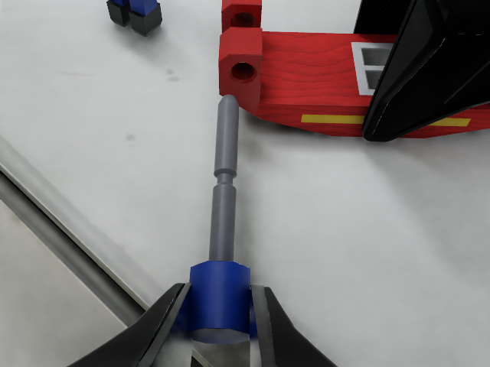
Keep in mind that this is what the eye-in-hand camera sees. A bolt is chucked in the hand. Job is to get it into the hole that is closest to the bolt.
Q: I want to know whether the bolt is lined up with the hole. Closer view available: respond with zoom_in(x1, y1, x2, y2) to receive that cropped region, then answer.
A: zoom_in(110, 10, 310, 210)
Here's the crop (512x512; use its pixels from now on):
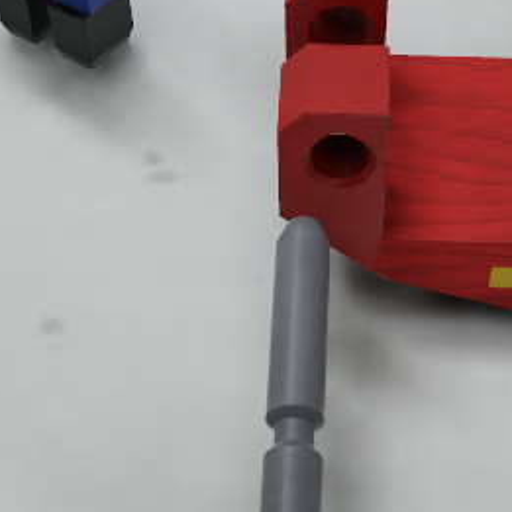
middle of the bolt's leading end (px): (304, 225)
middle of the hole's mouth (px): (341, 32)
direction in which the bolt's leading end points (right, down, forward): [0.02, -0.86, 0.51]
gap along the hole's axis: 34.7 mm
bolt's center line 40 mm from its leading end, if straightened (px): (295, 453)
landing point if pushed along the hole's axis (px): (309, 67)

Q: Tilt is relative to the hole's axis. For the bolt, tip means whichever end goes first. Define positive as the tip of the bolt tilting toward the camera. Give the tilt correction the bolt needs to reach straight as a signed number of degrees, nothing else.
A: -2

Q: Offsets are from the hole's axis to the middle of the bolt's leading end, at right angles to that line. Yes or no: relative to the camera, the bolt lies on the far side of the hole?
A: Yes

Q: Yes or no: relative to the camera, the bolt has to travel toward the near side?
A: Yes
